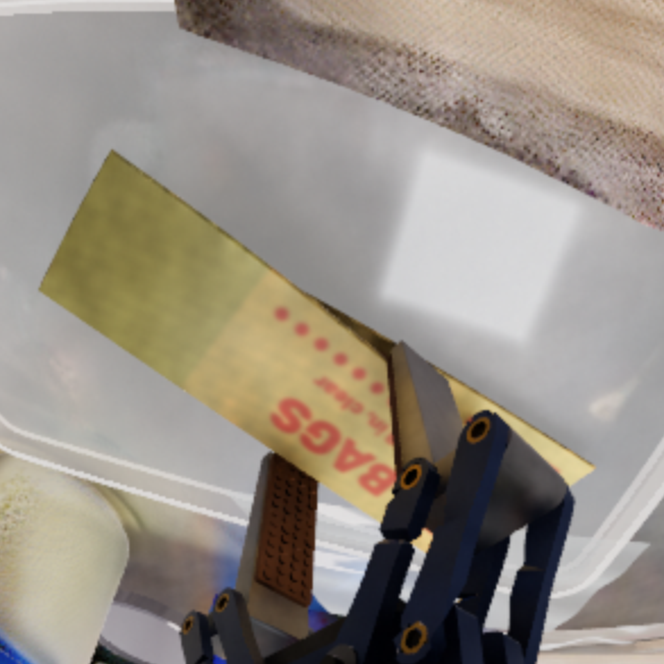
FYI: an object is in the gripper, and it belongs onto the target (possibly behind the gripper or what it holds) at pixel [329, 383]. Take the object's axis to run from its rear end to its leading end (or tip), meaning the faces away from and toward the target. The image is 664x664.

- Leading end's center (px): (323, 404)
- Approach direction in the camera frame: [0.22, -0.68, 0.70]
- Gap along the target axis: 1.4 cm
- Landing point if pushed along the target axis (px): (332, 378)
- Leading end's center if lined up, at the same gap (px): (320, 409)
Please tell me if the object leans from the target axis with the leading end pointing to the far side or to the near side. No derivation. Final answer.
Far side
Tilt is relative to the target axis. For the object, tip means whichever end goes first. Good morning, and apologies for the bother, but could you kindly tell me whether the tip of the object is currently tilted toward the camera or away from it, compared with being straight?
Away
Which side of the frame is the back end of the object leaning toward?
Right
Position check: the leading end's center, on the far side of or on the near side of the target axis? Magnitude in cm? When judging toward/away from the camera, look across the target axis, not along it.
0.3 cm to the near side
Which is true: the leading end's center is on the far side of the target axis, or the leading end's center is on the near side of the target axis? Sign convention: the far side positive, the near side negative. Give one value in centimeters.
-0.3
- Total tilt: 9 degrees
